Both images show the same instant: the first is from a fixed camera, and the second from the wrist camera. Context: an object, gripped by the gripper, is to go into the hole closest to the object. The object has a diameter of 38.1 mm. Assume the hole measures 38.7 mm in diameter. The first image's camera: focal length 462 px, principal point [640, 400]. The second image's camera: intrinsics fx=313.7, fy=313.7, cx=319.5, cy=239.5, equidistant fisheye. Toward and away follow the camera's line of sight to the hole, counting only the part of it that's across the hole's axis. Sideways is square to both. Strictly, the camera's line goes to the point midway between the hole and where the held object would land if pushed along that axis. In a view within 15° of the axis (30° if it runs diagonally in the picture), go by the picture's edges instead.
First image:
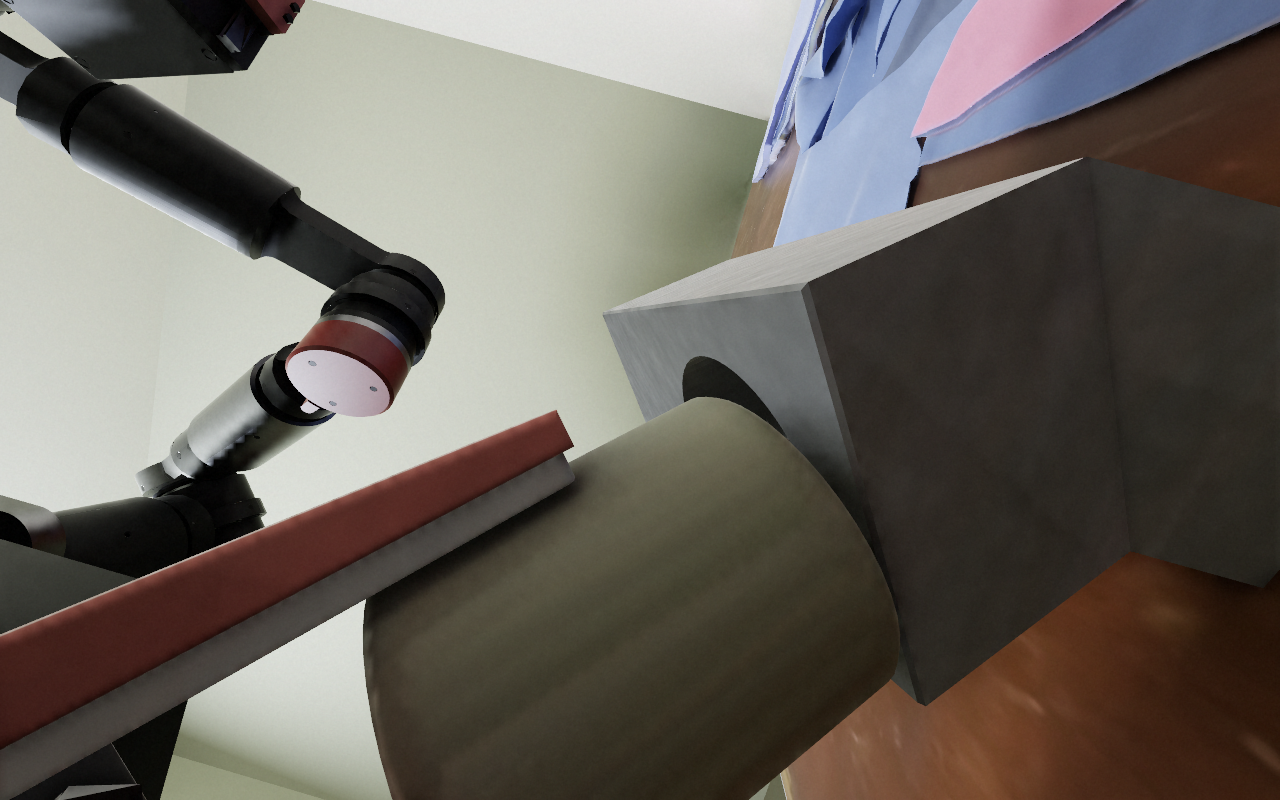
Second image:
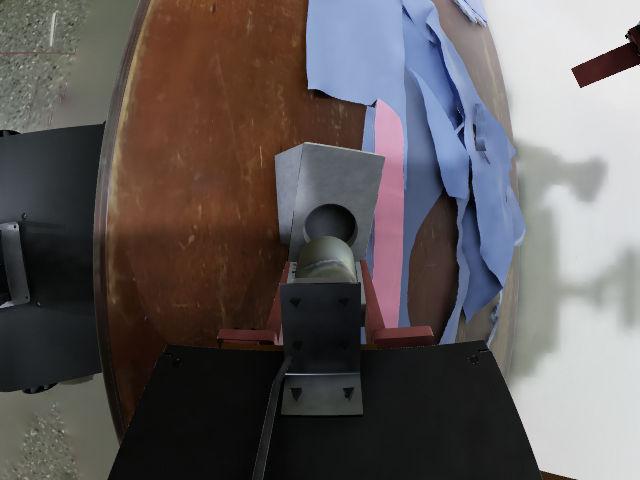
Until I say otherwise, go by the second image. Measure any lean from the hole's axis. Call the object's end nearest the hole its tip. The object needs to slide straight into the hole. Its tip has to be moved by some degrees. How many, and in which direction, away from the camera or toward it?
3.4 degrees, away from the camera.

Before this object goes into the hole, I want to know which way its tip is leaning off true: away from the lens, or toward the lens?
Toward the lens

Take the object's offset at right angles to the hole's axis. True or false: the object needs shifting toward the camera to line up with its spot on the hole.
True

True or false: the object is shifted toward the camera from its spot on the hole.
False

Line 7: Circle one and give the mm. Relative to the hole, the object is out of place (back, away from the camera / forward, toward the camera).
Back, away from the camera, 19.5 mm

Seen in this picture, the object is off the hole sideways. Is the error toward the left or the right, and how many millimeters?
Toward the left, 3.7 mm

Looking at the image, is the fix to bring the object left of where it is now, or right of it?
The fix is to bring it right.

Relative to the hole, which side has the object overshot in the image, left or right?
Left
